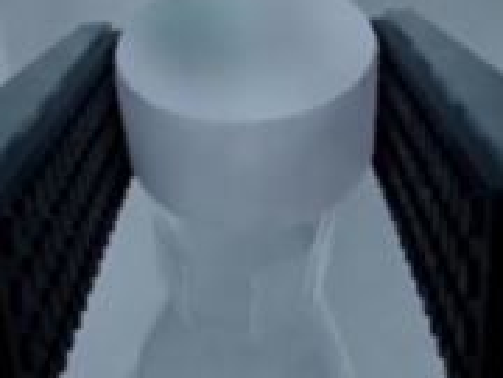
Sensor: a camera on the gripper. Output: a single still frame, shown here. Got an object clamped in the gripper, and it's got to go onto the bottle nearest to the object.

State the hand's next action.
Swing the object's back end 4.8° to the right, pivoting on its bottom. Move the object 4 mm away from the viewer. Then slide it straight on.
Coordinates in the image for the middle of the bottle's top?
[244, 209]
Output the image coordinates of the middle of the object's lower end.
[251, 150]
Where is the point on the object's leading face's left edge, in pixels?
[133, 152]
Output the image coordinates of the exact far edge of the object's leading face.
[255, 78]
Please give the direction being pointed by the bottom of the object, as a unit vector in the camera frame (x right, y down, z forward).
[0.03, 0.64, 0.76]
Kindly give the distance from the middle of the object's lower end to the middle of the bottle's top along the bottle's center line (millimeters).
16 mm
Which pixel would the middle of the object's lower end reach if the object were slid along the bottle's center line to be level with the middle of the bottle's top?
[247, 229]
